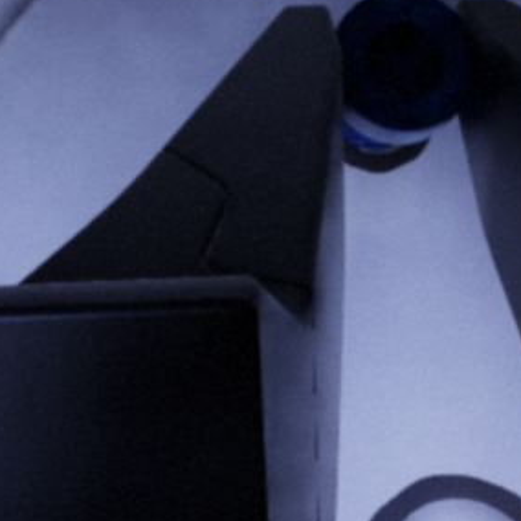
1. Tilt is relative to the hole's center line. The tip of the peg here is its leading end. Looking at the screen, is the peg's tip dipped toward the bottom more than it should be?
Yes

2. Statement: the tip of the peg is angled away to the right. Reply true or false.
false
